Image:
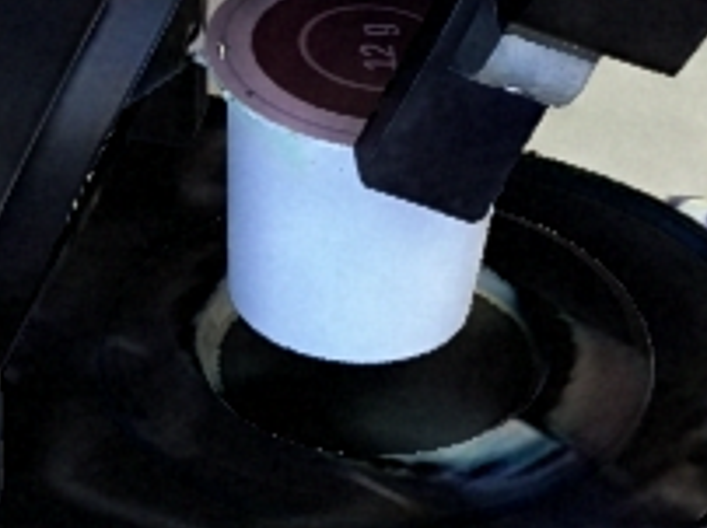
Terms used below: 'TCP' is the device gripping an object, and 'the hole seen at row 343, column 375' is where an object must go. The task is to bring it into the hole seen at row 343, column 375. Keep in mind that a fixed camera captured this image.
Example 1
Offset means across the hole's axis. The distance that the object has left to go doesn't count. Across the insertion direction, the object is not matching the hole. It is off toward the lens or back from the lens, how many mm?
Toward the lens, 1.5 mm.
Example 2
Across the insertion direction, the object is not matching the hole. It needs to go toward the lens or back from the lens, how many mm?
Back from the lens, 1.5 mm.
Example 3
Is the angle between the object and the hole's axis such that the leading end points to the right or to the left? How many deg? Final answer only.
Left, 4°
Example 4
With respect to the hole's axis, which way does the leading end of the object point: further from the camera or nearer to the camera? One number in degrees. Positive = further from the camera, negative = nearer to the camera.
-1
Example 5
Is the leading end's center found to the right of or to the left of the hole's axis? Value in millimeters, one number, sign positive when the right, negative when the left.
-4.2
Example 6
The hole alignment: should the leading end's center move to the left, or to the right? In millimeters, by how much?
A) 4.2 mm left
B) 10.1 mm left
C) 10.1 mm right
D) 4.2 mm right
D
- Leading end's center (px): [348, 295]
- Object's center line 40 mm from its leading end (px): [373, 75]
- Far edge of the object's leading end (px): [350, 226]
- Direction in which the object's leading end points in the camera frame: [-0.09, 0.81, 0.58]
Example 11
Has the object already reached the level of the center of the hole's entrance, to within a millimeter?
No
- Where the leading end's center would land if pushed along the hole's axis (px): [347, 349]
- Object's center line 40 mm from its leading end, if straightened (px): [352, 77]
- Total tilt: 4°
